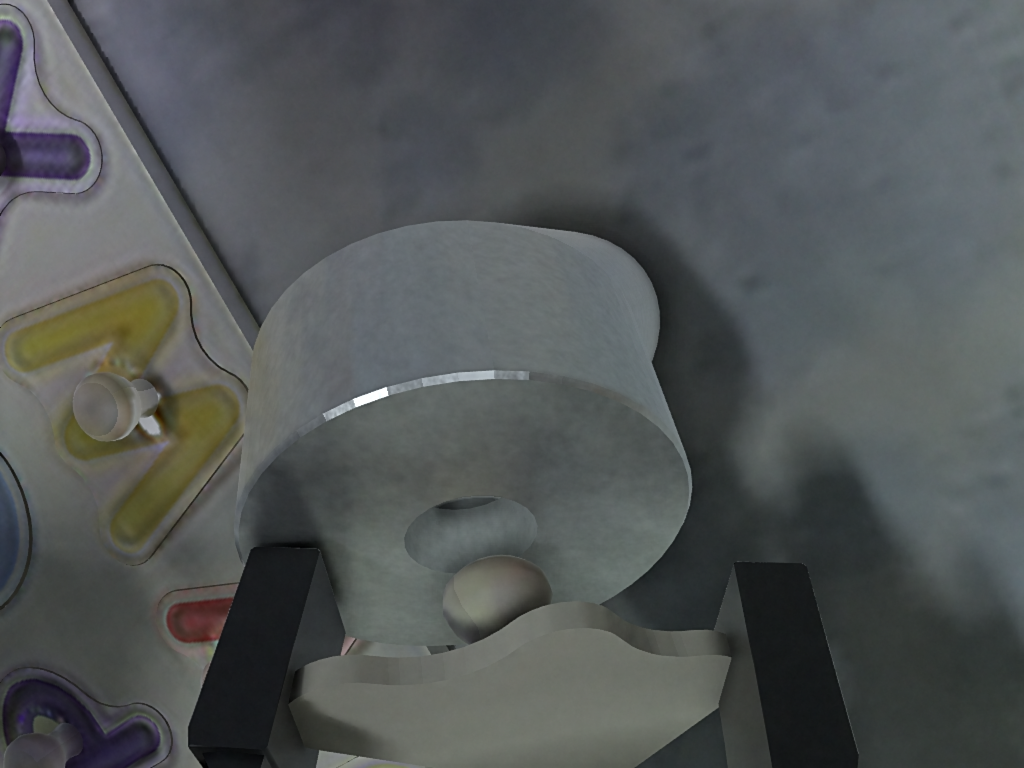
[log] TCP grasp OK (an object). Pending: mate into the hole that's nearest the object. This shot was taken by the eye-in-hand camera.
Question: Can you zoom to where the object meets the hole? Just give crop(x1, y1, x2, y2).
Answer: crop(320, 458, 630, 768)
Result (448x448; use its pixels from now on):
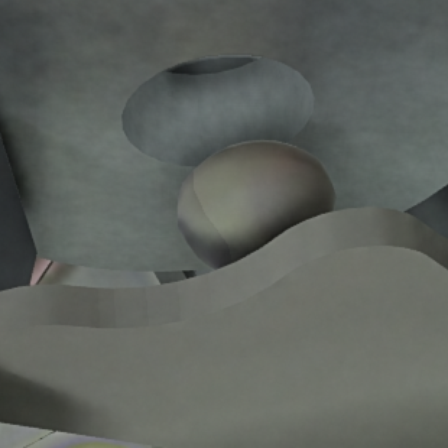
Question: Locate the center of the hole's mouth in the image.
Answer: (218, 113)
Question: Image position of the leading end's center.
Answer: (249, 168)
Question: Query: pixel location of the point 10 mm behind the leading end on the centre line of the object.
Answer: (269, 278)
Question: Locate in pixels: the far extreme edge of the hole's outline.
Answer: (226, 165)
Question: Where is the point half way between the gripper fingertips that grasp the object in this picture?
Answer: (296, 250)
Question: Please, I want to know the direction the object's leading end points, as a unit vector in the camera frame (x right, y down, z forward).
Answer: [-0.16, -0.65, 0.75]
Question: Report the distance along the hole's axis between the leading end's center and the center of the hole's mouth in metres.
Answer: 0.002 m
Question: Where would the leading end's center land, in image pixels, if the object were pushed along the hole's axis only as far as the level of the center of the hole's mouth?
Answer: (247, 149)
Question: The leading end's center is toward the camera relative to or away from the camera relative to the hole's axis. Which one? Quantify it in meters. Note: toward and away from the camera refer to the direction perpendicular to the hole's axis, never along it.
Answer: 0.006 m away
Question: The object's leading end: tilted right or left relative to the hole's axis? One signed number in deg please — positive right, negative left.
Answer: -1
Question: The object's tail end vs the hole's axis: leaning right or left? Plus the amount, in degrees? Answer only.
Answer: 1 degree right
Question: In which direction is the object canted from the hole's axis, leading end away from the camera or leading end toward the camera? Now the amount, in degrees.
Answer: 5 degrees away
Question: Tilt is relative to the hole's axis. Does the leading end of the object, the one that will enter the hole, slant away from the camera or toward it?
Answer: away
